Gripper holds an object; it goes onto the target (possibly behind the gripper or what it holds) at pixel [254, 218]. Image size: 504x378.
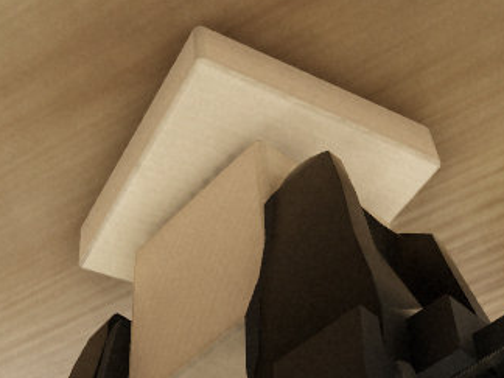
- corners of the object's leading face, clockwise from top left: [131, 254], [258, 135], [393, 224], [266, 321]
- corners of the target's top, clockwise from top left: [198, 56], [446, 163], [293, 332], [74, 268]
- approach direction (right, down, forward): [-0.09, -0.68, 0.73]
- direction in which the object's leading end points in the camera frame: [-0.09, -0.68, 0.73]
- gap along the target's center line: 0.31 cm
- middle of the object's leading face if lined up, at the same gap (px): [255, 231]

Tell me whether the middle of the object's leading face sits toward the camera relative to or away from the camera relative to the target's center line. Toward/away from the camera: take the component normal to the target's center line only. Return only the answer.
away

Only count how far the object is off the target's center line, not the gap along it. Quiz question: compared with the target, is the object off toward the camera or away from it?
Away from it

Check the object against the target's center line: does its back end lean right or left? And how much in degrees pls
0 degrees

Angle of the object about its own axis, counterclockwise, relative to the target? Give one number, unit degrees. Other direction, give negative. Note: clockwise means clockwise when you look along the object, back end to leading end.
-12
